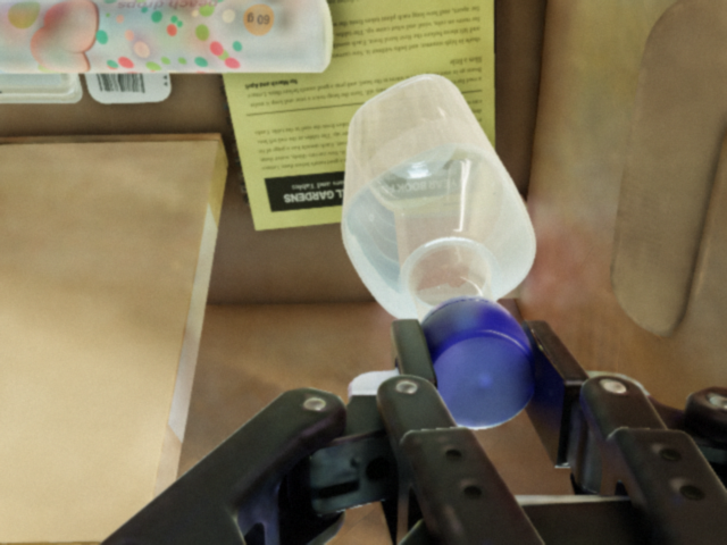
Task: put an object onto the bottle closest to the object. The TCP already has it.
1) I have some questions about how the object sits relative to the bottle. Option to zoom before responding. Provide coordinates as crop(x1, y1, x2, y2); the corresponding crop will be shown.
crop(380, 250, 590, 460)
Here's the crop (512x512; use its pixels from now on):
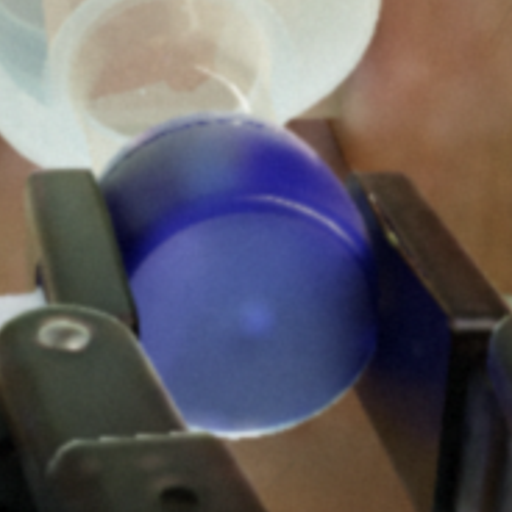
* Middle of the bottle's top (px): (188, 160)
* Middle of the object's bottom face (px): (208, 222)
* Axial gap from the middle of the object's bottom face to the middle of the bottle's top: 13 mm
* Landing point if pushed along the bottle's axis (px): (192, 158)
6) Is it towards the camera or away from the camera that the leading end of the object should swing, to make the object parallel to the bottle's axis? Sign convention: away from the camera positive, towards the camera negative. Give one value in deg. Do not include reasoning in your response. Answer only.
-7
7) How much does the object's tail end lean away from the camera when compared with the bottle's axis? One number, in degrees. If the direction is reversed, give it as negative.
-7
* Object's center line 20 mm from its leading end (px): (240, 316)
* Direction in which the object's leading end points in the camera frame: [-0.01, -0.37, 0.93]
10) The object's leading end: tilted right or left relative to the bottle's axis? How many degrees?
Left, 2°
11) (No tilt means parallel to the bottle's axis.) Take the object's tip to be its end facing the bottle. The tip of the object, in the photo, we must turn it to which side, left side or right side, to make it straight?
right
